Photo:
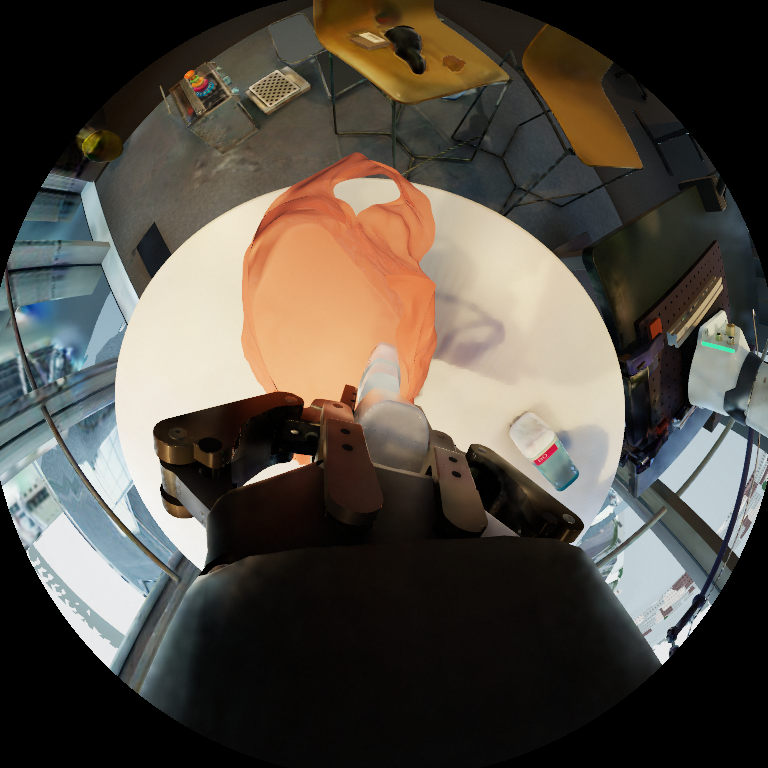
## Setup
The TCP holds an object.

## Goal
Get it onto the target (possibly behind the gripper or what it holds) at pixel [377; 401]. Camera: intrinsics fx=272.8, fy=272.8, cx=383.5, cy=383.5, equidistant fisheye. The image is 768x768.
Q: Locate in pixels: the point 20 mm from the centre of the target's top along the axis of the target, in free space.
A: [376, 414]

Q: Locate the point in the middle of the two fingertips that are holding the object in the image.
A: [378, 411]

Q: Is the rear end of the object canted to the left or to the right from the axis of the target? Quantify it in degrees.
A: 5° right

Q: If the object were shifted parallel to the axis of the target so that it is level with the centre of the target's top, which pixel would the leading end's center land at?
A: [378, 401]

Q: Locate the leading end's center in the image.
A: [376, 431]

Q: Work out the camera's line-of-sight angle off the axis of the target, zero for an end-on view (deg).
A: 23

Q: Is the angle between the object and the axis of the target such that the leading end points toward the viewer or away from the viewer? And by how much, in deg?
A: 14° away

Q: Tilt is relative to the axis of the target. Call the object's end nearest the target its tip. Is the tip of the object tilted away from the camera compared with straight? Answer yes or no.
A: yes

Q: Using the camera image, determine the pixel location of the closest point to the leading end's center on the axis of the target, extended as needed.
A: [375, 431]

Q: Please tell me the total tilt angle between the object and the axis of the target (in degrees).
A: 15
